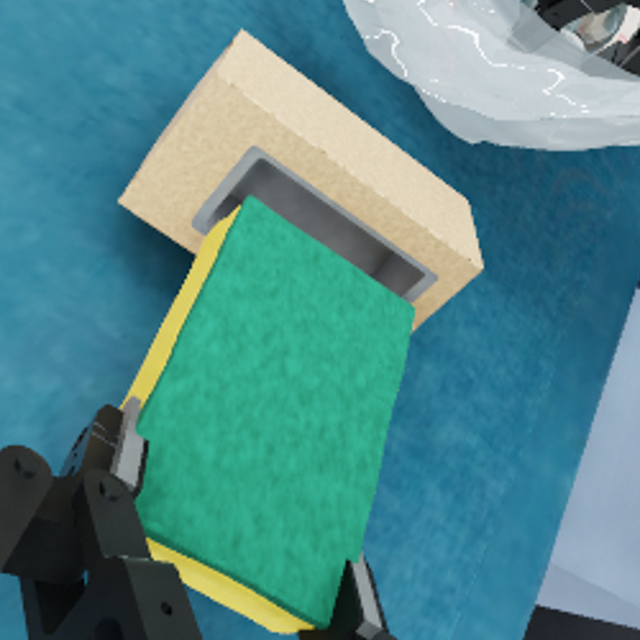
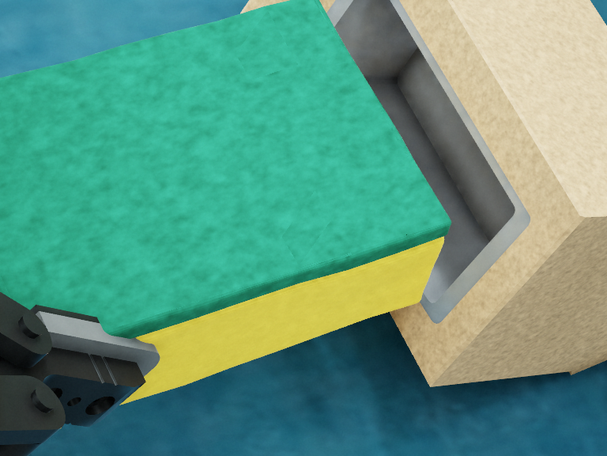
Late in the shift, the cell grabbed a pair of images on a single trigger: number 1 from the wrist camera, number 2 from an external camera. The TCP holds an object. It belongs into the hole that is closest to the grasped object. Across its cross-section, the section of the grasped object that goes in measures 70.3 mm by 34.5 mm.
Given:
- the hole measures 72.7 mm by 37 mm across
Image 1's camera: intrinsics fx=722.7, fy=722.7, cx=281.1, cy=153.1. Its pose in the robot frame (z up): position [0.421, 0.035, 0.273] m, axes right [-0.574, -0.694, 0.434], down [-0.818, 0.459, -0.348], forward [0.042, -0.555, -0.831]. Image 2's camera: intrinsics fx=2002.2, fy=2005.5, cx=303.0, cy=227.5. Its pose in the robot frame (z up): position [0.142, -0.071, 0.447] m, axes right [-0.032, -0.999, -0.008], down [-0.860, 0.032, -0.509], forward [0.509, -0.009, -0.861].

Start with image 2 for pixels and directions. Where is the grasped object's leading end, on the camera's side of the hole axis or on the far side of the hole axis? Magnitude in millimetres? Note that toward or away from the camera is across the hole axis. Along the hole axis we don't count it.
Far side, 1 mm

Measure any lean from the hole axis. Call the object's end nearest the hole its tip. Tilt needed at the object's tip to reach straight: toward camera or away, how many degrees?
Away, 17°

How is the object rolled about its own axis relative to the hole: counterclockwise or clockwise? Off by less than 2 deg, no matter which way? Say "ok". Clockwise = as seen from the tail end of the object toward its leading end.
ok

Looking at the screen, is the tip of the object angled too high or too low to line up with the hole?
Too high
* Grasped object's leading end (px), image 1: x=309, y=268
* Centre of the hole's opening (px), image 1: x=312, y=250
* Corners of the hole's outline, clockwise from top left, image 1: x=261, y=154, x=426, y=274, x=359, y=336, x=200, y=226
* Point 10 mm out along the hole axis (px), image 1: x=310, y=267
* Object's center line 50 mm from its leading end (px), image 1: x=260, y=399
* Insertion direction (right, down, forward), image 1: [0.12, -0.43, 0.89]
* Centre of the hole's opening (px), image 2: x=401, y=140
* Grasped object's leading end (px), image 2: x=371, y=146
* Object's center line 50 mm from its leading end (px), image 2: x=175, y=205
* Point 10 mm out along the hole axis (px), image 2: x=369, y=140
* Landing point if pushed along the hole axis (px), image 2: x=398, y=145
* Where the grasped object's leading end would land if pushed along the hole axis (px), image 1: x=311, y=254

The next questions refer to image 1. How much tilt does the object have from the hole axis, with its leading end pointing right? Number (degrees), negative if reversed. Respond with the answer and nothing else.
10

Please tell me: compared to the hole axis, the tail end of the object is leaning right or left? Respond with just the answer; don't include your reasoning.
Left

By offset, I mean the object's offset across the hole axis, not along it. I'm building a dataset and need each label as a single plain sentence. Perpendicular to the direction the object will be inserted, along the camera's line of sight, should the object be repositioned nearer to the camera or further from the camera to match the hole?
It should be repositioned nearer to the camera.

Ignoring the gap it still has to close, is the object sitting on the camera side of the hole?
No
